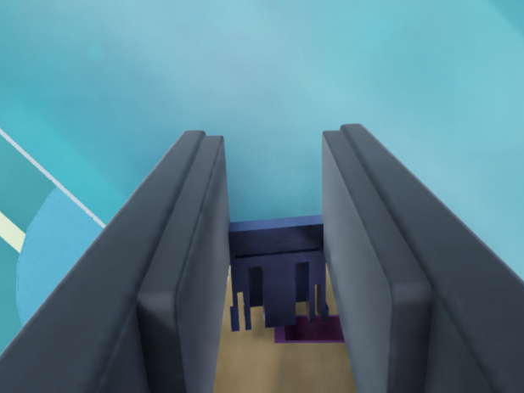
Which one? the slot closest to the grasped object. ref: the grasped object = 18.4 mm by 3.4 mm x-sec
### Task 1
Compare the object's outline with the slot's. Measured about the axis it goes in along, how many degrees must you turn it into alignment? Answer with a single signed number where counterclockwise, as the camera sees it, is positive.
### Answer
-8 degrees

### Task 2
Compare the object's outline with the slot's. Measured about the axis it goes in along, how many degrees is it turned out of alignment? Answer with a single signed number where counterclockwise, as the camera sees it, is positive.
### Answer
+8 degrees

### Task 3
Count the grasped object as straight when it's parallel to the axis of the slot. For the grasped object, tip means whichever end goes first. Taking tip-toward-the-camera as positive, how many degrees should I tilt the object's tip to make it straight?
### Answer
7 degrees

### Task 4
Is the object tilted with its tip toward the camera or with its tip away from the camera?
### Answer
It's tilted 7° with its tip away from the camera.

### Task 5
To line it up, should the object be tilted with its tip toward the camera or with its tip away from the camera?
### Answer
Tilt it 7° with its tip toward the camera.

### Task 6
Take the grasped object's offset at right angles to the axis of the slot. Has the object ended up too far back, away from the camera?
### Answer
No

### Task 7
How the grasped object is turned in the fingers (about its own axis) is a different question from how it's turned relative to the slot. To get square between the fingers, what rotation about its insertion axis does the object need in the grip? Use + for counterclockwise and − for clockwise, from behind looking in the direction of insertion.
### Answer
-7°

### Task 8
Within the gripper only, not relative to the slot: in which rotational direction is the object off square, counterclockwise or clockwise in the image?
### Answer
Counterclockwise

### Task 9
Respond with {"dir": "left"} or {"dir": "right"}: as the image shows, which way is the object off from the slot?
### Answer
{"dir": "left"}

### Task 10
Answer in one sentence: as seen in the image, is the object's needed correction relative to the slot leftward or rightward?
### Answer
Its needed correction is rightward.
